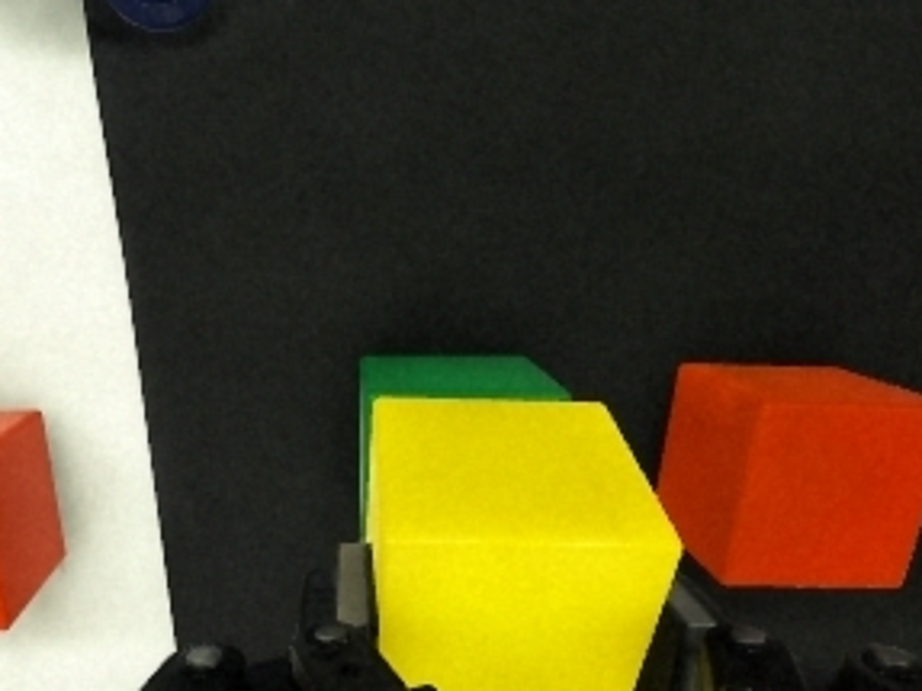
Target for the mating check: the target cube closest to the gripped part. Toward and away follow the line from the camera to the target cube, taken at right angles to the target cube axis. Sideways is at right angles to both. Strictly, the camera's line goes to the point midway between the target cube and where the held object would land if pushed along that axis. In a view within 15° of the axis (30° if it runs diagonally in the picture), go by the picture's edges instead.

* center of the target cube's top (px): [463, 491]
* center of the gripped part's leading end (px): [475, 493]
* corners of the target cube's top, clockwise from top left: [364, 392], [573, 391], [553, 580], [363, 581]
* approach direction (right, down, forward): [-0.02, -0.37, 0.93]
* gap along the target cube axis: 13.6 mm
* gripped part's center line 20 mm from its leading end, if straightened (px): [491, 526]
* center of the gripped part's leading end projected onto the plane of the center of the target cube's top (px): [466, 474]
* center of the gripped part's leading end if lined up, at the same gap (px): [472, 511]
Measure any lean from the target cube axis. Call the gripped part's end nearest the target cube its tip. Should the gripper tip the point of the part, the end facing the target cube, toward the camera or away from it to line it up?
Away from it
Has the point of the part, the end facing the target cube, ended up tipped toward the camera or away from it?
Toward the camera
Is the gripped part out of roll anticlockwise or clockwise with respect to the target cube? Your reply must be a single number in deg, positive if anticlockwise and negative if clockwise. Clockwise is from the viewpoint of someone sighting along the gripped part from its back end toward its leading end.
-1
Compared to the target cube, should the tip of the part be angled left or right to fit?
Left.
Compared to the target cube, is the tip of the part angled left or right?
Right.
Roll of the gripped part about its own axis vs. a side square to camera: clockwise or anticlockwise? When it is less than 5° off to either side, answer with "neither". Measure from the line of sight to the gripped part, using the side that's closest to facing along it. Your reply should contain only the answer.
clockwise
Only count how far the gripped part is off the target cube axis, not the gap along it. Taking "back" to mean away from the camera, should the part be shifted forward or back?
back
